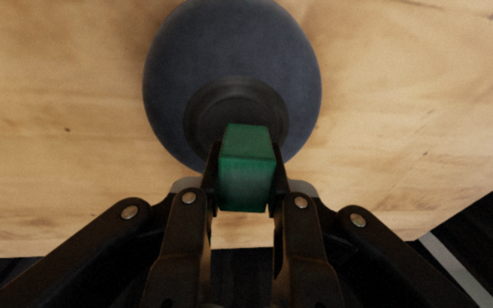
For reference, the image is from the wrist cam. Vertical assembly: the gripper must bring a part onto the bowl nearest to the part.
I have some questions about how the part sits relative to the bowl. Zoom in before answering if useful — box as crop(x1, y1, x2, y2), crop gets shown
crop(170, 60, 340, 230)
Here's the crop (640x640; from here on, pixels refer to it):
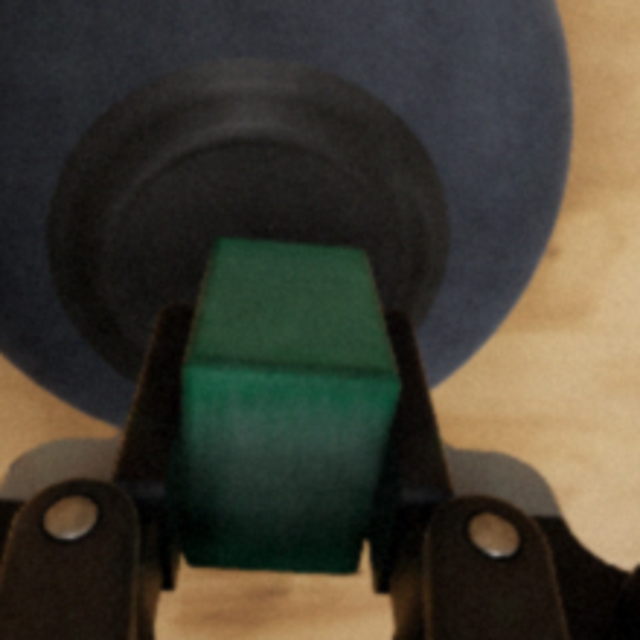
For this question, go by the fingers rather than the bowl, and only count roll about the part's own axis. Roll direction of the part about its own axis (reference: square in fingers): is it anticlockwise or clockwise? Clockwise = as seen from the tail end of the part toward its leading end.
Clockwise
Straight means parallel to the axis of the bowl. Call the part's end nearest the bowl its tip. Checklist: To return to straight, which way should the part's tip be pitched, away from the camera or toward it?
The tip should be pitched 6° toward the camera.
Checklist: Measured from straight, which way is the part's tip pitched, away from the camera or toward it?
The tip is pitched 6° away from the camera.
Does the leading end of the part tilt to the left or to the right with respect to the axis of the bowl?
Right
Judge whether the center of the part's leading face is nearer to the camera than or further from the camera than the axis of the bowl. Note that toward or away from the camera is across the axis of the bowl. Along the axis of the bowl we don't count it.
Further
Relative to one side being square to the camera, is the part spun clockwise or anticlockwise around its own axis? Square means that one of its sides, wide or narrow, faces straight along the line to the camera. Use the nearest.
Clockwise
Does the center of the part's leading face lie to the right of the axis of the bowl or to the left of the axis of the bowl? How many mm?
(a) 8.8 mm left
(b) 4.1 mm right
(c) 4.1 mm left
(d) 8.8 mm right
b
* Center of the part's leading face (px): (281, 331)
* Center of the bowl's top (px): (254, 276)
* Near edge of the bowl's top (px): (234, 105)
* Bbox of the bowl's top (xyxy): [80, 106, 420, 398]
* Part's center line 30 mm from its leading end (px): (281, 441)
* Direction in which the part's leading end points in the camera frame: [-0.01, -0.54, 0.84]
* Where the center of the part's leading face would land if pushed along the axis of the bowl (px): (275, 283)
